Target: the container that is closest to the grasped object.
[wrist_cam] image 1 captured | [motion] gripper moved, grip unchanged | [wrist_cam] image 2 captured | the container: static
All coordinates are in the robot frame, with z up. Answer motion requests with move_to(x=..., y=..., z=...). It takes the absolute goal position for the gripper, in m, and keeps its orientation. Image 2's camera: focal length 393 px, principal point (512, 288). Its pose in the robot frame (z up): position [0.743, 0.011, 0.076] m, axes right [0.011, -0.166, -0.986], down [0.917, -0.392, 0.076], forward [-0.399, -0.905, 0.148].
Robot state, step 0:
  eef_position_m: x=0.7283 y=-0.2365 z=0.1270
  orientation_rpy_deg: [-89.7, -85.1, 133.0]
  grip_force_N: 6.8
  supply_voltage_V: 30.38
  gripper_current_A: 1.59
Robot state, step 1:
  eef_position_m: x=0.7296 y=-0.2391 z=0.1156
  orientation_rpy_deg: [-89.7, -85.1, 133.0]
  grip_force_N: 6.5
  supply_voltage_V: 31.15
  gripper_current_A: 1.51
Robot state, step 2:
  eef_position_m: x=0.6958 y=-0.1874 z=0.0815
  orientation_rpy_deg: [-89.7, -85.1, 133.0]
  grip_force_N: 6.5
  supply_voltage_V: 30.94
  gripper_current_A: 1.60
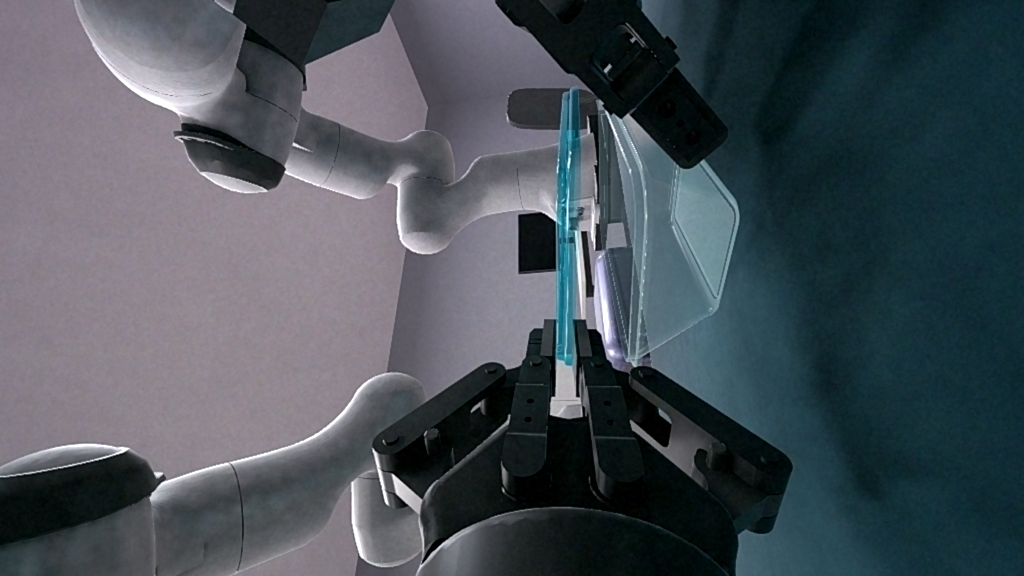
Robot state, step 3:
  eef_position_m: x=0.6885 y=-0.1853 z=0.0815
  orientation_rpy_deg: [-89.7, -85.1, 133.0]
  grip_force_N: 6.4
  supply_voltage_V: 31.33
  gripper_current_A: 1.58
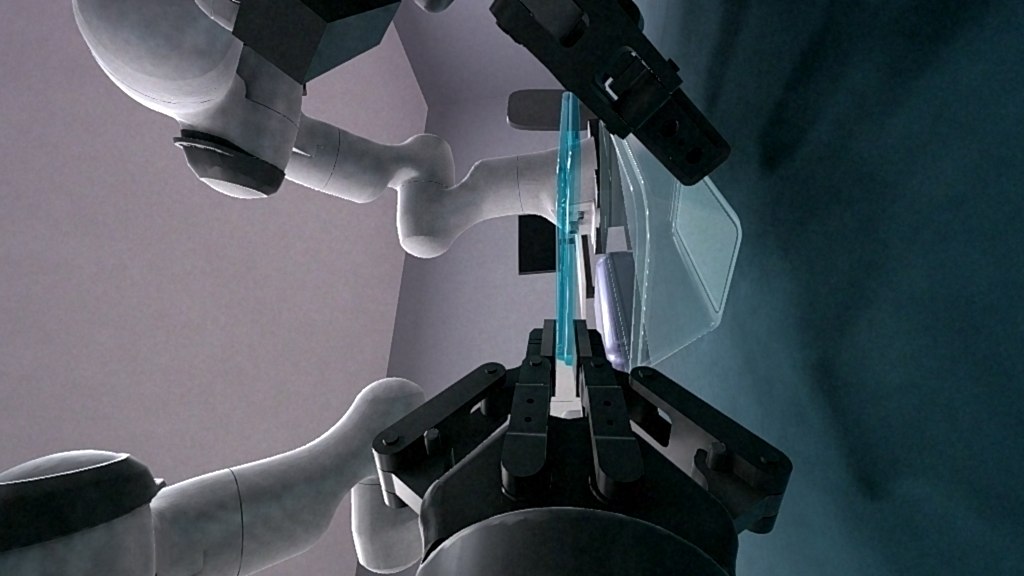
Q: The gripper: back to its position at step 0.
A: move_to(x=0.7283, y=-0.2365, z=0.1270)
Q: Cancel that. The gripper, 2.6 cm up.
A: move_to(x=0.6885, y=-0.1853, z=0.1075)
